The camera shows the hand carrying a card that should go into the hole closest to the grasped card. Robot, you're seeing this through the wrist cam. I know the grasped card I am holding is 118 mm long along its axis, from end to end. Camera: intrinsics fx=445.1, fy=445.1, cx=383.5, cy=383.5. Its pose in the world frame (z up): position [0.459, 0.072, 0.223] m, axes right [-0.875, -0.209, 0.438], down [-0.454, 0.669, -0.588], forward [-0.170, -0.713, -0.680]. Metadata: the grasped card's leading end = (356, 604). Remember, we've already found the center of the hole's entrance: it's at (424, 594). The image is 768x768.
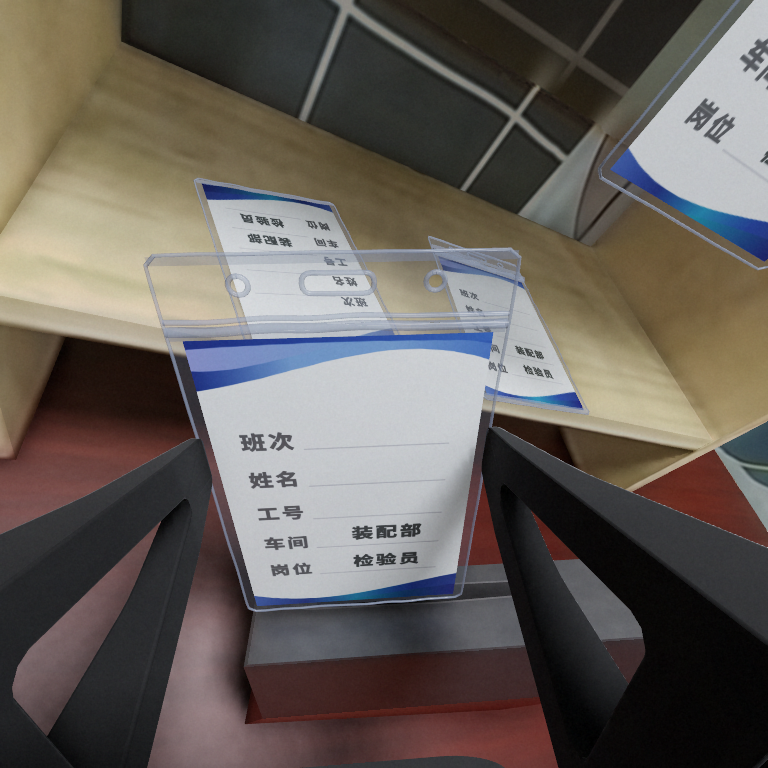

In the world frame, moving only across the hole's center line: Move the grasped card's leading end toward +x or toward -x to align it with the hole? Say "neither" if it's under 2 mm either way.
-x

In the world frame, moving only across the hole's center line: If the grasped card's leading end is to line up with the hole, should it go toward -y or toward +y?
-y

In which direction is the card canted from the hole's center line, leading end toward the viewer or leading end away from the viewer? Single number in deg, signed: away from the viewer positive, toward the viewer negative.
-0.9

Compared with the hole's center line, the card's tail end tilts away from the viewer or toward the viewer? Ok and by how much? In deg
0.9 deg away

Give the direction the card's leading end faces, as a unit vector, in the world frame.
[-0.47, 0.16, -0.87]

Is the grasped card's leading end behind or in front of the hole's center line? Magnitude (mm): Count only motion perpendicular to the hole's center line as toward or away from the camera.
5.8 mm in front

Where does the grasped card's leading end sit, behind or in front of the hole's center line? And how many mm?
5.8 mm in front

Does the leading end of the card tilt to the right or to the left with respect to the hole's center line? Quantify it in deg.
0.5 deg right

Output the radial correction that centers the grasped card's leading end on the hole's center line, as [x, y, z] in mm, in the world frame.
[-19.8, -9.3, 8.9]

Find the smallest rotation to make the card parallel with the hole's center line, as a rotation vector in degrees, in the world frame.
[-1, -1, 0]

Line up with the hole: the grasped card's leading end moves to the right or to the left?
Right

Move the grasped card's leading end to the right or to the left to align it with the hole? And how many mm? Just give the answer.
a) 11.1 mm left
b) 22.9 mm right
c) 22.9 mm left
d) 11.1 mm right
b

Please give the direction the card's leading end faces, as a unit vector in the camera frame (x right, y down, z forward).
[0.00, 0.83, 0.56]

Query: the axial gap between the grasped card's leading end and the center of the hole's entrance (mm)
1.5

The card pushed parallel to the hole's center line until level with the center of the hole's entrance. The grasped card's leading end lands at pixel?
(356, 607)

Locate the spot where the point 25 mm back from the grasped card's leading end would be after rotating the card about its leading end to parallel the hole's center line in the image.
(354, 559)
